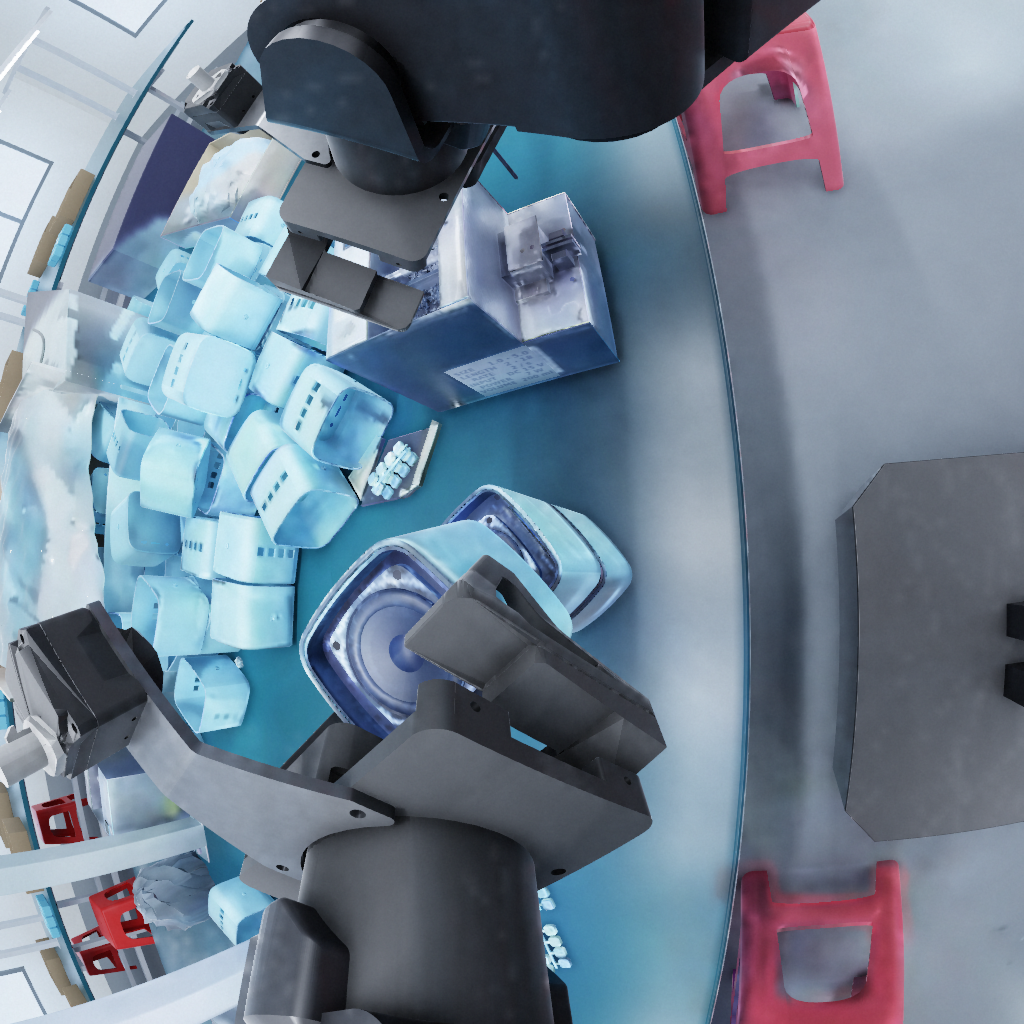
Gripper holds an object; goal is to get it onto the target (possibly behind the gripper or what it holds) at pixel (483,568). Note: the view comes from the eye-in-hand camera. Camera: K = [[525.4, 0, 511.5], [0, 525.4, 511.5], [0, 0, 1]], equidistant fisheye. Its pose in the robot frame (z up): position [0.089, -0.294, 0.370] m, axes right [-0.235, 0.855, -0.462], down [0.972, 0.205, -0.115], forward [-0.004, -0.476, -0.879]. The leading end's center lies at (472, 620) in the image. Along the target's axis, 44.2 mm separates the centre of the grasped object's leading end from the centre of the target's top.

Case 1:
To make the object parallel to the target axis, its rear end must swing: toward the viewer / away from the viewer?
Away
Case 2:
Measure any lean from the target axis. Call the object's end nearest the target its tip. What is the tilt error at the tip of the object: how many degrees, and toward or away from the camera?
8° away from the camera
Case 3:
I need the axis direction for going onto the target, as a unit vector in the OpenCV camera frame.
[0.46, 0.12, 0.88]
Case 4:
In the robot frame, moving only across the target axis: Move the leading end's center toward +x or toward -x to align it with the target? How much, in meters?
-x, 0.0180 m
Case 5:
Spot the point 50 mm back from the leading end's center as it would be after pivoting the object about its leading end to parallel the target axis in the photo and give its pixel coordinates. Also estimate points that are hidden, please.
(400, 628)
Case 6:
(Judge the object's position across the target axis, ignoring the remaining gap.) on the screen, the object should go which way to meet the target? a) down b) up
b
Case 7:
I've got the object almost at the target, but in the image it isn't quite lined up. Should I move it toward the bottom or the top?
top
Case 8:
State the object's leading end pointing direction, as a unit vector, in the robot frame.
[-0.16, -0.20, -0.97]
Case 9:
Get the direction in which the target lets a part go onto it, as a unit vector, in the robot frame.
[0.00, 0.00, -1.00]
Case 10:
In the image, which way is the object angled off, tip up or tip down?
Tip up
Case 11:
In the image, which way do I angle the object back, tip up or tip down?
Tip down
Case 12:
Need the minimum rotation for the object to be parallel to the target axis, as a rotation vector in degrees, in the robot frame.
[12, -9, 0]
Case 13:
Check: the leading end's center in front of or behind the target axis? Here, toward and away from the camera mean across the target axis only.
In front
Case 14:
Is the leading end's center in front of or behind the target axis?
In front
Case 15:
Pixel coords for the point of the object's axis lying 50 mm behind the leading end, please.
(419, 658)
